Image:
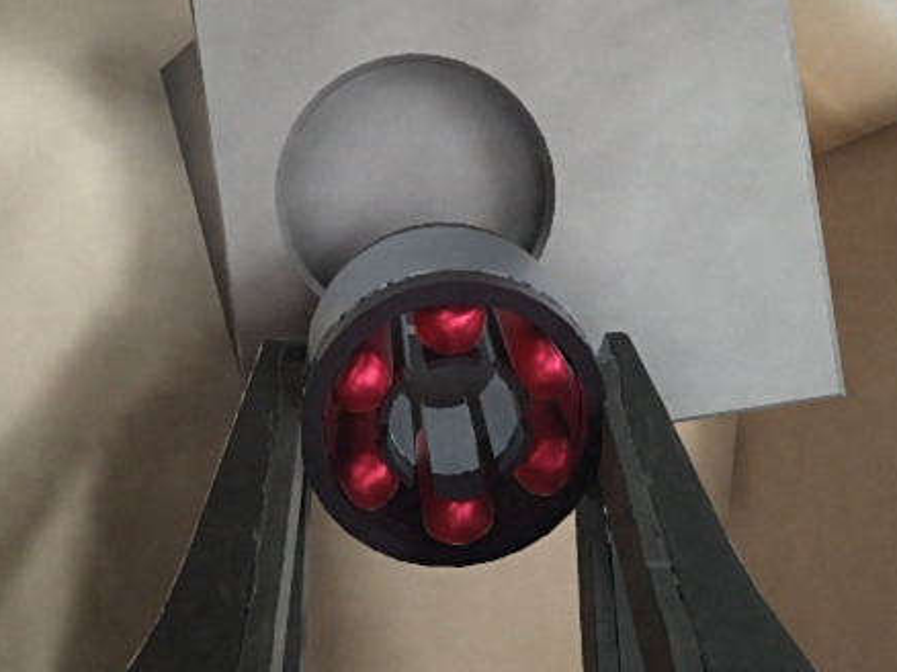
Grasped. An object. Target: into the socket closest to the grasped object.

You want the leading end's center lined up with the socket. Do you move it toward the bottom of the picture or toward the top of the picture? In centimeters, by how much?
up, 2.07 cm
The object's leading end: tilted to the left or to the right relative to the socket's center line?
left
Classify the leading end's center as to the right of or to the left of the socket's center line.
right
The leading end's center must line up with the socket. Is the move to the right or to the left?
left
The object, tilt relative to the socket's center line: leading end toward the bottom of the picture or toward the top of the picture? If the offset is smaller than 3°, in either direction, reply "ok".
up
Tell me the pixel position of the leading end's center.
(440, 346)
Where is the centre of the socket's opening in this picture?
(416, 193)
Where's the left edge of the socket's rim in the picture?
(274, 193)
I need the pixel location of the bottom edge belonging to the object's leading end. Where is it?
(438, 464)
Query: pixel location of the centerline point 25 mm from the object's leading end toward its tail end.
(457, 433)
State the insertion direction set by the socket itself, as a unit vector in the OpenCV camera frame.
[-0.06, 0.02, 1.00]
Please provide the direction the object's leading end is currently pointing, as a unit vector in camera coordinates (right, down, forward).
[-0.10, -0.23, 0.97]
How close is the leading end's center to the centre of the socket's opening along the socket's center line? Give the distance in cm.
Can't tell exactly from nearly end-on: about 0.20 to 1.70 cm. A side view would settle it.
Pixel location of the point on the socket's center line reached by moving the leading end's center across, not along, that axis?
(416, 193)
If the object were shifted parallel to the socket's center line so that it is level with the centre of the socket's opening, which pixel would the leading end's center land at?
(439, 339)
